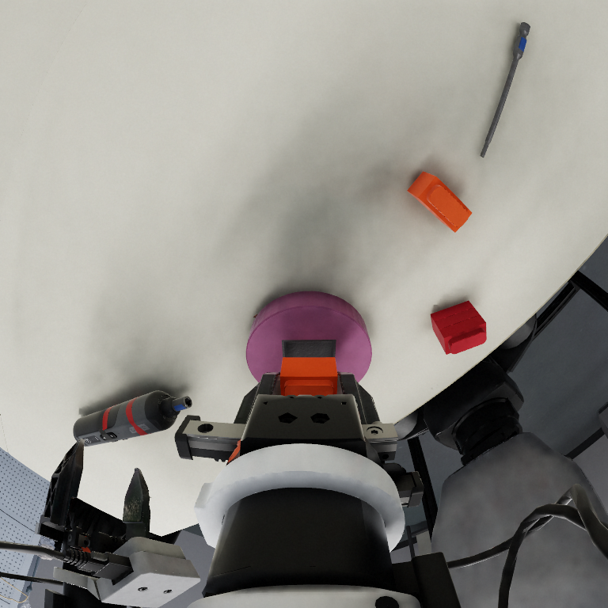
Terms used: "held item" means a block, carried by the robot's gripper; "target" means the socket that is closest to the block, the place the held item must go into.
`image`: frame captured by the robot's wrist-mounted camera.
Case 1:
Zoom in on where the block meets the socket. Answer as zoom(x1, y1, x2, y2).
zoom(250, 300, 370, 420)
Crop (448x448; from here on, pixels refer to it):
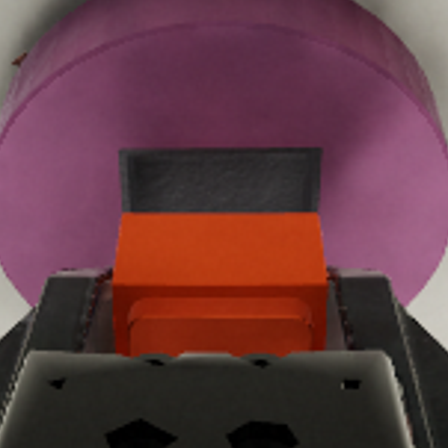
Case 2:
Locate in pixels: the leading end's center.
(220, 293)
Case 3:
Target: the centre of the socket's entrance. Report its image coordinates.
(220, 224)
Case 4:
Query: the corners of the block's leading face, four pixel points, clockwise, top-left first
(121, 212), (318, 212), (310, 365), (129, 365)
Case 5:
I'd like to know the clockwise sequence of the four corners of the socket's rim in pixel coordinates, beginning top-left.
(126, 155), (314, 153), (306, 286), (135, 288)
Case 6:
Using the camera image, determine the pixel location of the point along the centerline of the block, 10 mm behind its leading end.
(220, 329)
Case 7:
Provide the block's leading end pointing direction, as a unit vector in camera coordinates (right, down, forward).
[0.01, -0.36, 0.93]
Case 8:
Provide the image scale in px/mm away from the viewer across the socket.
4.2
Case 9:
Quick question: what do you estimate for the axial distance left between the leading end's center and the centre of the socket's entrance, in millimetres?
20 mm
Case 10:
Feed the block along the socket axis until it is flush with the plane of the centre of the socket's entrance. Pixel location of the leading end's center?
(219, 214)
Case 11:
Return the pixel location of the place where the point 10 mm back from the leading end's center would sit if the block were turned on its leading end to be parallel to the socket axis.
(220, 337)
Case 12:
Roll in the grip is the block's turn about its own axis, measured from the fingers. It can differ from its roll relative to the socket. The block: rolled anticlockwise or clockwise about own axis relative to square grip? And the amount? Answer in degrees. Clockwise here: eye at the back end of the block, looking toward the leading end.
Clockwise, 1°
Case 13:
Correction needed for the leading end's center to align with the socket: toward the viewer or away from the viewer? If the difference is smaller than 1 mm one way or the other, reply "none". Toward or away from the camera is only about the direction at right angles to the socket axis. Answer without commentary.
Away
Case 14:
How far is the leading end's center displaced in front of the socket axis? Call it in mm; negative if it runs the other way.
2
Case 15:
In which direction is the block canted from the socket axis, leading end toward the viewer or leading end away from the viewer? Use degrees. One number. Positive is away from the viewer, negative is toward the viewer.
10
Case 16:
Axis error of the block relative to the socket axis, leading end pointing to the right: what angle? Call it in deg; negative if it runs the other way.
0
